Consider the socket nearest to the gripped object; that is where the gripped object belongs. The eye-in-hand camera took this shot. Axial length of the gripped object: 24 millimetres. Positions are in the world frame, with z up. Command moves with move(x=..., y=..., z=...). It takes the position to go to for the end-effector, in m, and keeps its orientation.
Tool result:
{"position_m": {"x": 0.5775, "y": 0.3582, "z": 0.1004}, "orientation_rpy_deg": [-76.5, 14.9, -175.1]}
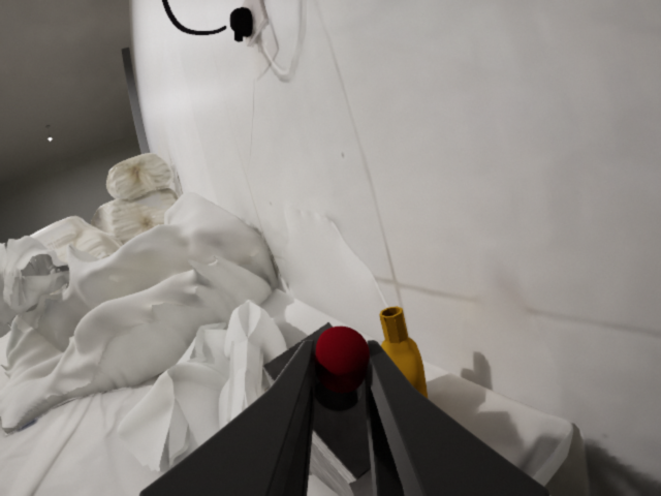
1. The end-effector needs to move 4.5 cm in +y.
move(x=0.5775, y=0.4032, z=0.1004)
